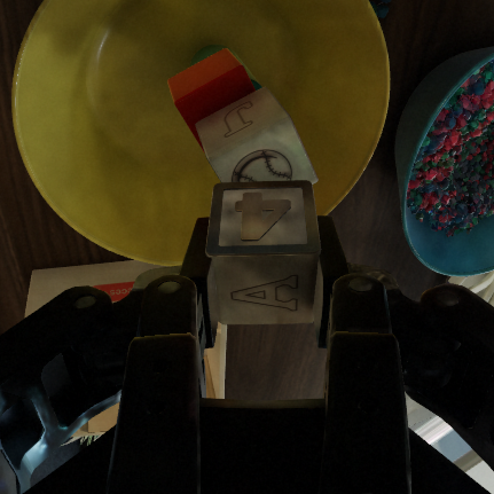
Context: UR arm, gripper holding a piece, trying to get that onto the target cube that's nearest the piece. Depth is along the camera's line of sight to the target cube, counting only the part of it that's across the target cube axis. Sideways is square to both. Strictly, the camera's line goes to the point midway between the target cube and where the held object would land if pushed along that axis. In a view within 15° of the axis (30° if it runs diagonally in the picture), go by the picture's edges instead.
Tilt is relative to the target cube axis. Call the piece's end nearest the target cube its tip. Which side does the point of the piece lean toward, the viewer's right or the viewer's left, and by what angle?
The viewer's right, 15°
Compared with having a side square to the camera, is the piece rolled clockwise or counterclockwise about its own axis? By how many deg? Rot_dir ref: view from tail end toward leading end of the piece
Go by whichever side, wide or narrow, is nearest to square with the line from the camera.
Counterclockwise, 2 degrees
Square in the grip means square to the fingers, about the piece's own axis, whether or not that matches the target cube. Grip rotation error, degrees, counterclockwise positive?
+2°
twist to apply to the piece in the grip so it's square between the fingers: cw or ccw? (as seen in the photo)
cw
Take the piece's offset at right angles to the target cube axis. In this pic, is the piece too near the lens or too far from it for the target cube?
Too far
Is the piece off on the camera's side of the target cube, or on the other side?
the other side
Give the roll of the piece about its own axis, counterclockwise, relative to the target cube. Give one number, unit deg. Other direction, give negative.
-21
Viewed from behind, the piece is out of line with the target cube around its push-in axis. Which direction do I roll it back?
Counterclockwise
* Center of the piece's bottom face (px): (264, 218)
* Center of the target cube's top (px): (266, 171)
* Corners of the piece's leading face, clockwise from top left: (213, 182), (311, 178), (309, 251), (223, 253)
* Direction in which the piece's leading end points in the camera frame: [0.06, -0.69, 0.72]
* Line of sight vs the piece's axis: 41 degrees
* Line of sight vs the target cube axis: 33 degrees
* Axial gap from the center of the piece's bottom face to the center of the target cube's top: 15 mm
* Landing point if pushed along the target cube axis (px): (253, 193)
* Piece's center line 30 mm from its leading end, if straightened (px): (292, 281)
